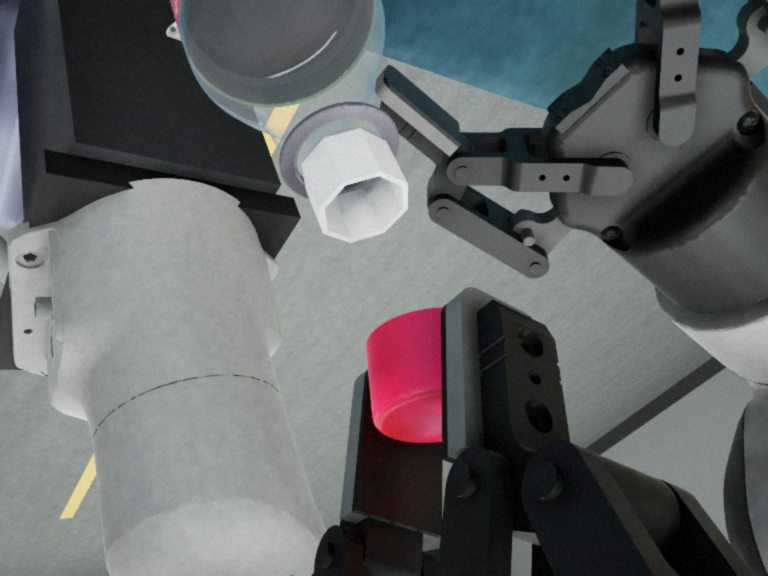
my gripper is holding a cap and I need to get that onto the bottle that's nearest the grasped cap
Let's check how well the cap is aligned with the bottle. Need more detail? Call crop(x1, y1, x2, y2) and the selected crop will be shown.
crop(220, 120, 610, 510)
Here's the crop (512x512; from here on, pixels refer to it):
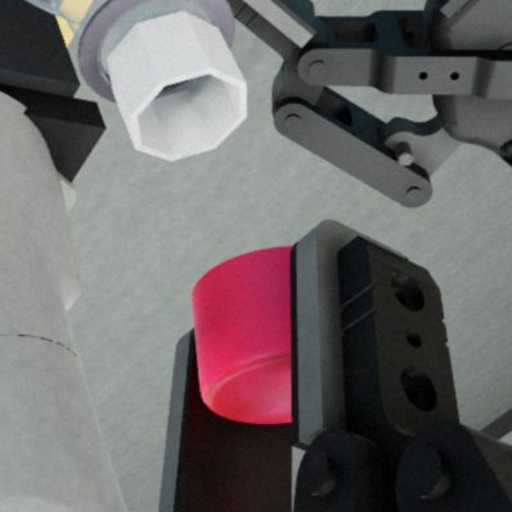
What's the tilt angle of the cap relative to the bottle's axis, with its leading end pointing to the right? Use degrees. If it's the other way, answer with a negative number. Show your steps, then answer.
Leading end at (276, 291)
10 mm back along its center line: (284, 343)
If it were straight, that would be at (297, 339)
The difference has a component of 13.9 px to the left
At about 5.91 px/mm, that's 13.9 / 5.91 = 2.4 mm
Its tail end leans asin(2.4 / 10) = 14° that way, so its leading end points to the right
Answer: 14
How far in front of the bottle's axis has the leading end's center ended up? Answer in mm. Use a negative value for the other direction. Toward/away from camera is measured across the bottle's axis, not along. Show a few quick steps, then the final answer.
Leading end at (276, 291), bottle at (190, 116)
Gap along the axis ≈ 36.1 mm
Pushed straight on, it lands at (208, 142)
Its miss has a component of 31.1 px away from the viewer
Scale that way ≈ 3.26 px/mm
Offset = 31.1 / 3.26 = 9.5 mm
Answer: -9.5
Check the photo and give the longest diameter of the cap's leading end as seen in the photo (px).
170 px
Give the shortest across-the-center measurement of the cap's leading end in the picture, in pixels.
81 px
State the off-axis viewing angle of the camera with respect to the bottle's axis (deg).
50°
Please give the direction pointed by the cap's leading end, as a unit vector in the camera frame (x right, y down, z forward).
[-0.10, -0.83, 0.55]
